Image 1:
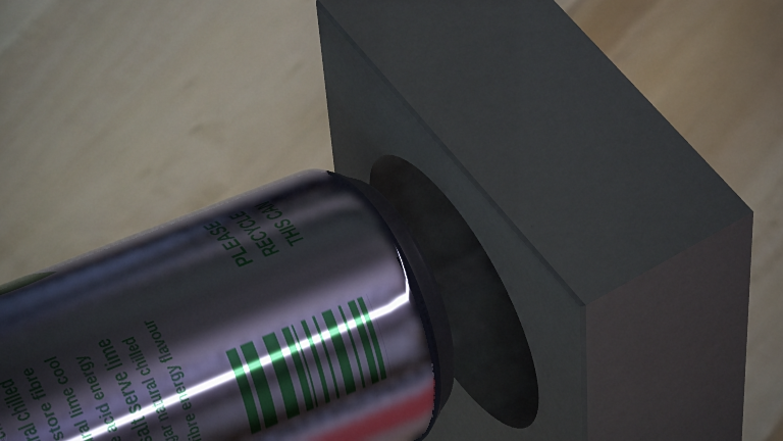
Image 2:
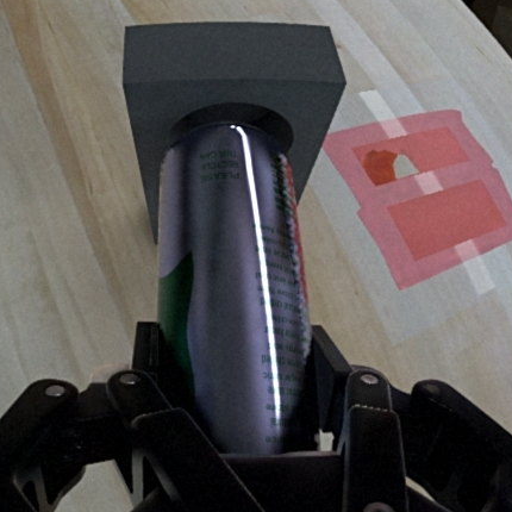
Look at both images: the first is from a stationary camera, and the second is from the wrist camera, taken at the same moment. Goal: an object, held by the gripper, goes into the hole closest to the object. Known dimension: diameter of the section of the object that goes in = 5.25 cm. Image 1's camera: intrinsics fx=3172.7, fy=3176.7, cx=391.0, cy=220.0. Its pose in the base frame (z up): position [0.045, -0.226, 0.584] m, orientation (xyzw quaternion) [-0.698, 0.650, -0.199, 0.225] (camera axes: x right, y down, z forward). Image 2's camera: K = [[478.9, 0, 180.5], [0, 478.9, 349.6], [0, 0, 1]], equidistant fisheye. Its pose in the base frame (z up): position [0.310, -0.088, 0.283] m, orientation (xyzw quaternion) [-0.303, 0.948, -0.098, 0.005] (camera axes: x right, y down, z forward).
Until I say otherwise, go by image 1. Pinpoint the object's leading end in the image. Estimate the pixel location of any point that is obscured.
(390, 295)
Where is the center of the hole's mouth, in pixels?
(452, 292)
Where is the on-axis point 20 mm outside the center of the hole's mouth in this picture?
(357, 344)
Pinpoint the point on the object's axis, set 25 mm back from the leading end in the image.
(267, 344)
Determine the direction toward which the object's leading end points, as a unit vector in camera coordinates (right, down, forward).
[0.86, -0.33, 0.39]
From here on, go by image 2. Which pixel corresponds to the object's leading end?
(224, 158)
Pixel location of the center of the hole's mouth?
(230, 142)
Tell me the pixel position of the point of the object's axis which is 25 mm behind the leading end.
(227, 205)
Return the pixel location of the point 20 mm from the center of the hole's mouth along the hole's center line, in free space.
(234, 181)
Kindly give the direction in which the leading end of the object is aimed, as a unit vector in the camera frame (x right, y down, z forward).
[0.00, -0.94, 0.33]
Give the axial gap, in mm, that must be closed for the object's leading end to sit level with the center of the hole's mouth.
10.5 mm
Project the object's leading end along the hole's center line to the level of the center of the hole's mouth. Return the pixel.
(222, 138)
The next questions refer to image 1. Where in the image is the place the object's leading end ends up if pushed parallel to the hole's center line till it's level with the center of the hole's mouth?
(440, 267)
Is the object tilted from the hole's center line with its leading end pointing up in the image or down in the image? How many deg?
6° down
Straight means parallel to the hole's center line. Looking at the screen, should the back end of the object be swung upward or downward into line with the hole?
downward
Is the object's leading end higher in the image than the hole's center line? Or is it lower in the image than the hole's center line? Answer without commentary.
Higher
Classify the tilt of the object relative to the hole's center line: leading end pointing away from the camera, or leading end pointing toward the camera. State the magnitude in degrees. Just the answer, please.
6° away
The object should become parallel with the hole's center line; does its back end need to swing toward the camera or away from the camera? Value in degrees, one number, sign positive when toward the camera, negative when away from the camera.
-6
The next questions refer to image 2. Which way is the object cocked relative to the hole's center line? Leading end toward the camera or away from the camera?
Away
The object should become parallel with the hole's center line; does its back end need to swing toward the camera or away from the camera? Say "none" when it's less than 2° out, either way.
Away
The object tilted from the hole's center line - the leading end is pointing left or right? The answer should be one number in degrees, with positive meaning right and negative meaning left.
1
